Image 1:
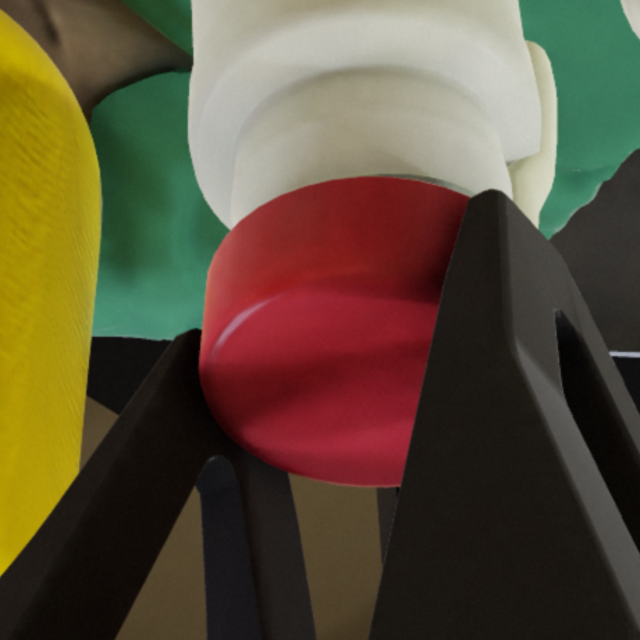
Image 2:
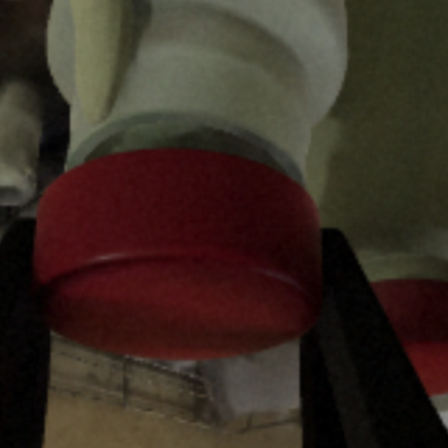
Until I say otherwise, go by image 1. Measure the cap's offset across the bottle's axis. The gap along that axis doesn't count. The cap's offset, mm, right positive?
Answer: -1.1 mm

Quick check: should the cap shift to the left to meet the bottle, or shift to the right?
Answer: It should shift to the right.

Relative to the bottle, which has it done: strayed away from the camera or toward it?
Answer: toward

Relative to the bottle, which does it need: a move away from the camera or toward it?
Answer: away

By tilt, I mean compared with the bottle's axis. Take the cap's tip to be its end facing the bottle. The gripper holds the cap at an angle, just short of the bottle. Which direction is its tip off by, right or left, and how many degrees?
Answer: Right, 4 degrees

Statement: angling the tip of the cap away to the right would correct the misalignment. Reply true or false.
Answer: false

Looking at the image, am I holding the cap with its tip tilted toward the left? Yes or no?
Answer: No
